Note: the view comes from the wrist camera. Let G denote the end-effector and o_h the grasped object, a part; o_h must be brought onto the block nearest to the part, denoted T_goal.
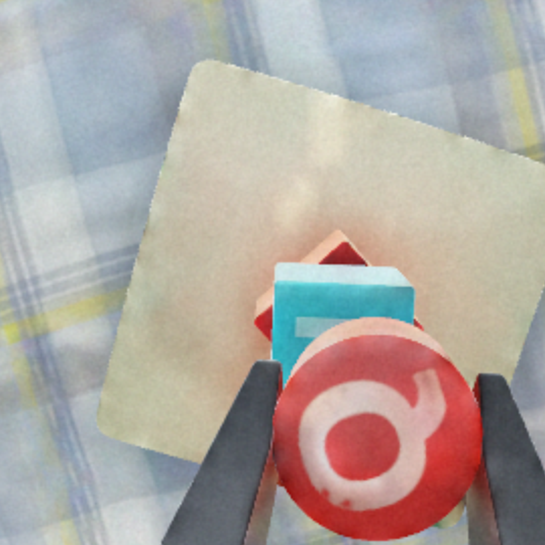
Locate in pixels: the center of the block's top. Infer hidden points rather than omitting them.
[341, 354]
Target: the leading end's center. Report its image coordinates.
[374, 405]
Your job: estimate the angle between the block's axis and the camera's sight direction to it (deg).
13
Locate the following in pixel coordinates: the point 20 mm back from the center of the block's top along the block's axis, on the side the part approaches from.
[348, 378]
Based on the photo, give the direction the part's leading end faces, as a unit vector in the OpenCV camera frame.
[0.02, -0.14, 0.99]
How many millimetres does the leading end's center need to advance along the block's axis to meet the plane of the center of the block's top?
Unclear from nearly end-on: roughly 19 to 39 mm. A side view would help.
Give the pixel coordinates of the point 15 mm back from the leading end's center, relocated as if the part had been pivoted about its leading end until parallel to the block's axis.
[383, 431]
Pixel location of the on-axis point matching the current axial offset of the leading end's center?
[353, 396]
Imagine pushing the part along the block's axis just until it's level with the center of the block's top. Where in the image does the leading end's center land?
[359, 361]
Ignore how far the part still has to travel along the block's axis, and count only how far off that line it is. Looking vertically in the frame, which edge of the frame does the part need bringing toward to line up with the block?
The top edge
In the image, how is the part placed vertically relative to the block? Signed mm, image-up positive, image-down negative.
-2 mm
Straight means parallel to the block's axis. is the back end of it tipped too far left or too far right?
left
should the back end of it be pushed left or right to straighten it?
right
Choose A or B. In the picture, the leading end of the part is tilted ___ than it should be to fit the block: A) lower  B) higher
A
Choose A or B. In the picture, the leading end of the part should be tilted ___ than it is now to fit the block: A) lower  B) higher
B
